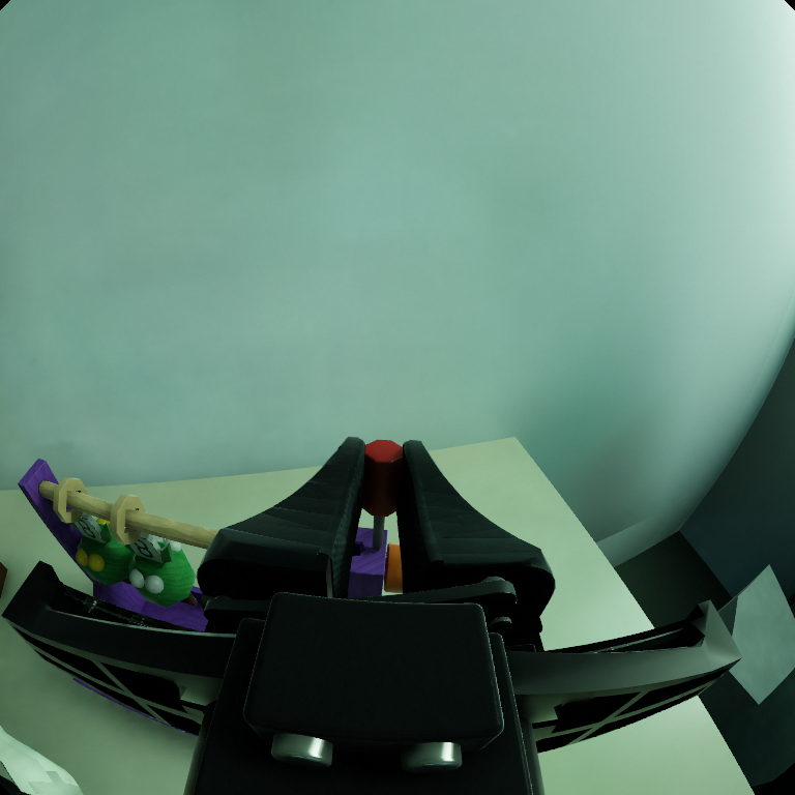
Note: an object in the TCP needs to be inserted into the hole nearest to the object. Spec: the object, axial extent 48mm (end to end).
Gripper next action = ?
Tilt the object's top 8° toward the viewer, pivoting on its lower end. Shift the object 8 mm to the left. Then slide it straight in.

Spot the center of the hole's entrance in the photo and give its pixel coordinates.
(355, 548)

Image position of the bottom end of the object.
(377, 549)

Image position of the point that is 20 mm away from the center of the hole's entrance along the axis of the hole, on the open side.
(355, 517)

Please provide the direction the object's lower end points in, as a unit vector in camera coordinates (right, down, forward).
[-0.08, 0.89, 0.44]

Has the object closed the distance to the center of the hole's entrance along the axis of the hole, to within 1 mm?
yes

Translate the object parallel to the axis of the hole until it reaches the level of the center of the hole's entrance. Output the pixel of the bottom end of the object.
(377, 550)

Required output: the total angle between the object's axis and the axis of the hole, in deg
8°
